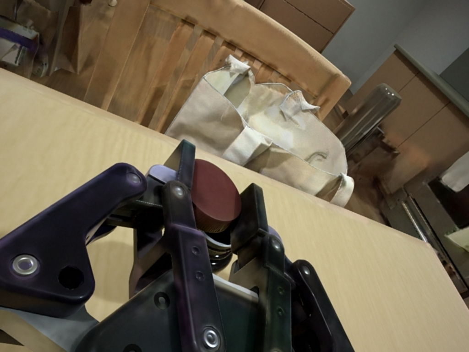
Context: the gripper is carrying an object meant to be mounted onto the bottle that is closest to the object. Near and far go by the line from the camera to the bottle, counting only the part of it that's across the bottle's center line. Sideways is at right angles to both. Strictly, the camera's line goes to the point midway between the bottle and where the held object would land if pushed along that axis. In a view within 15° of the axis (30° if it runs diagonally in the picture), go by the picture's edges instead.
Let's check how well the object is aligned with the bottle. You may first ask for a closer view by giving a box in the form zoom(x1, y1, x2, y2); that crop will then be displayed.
zoom(70, 80, 280, 290)
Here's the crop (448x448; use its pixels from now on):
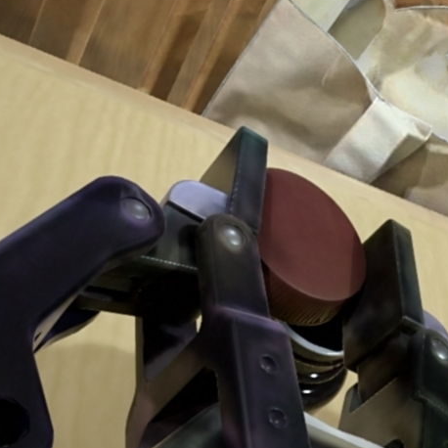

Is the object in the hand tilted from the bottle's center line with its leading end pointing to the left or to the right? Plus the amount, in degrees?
7° left

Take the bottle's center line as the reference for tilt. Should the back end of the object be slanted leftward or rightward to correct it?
It should be slanted leftward.

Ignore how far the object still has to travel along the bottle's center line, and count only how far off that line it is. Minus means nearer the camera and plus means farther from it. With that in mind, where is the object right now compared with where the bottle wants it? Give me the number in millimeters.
-22.3 mm

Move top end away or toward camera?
toward

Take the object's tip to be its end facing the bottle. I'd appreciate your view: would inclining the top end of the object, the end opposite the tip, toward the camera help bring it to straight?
Yes
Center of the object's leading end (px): [280, 254]
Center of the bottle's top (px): [319, 303]
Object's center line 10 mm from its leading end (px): [303, 232]
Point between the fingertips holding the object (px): [306, 201]
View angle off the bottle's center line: 47°
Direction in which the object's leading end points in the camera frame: [-0.63, 0.58, 0.51]
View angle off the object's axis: 52°
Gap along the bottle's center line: 25.6 mm
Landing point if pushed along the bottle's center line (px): [238, 309]
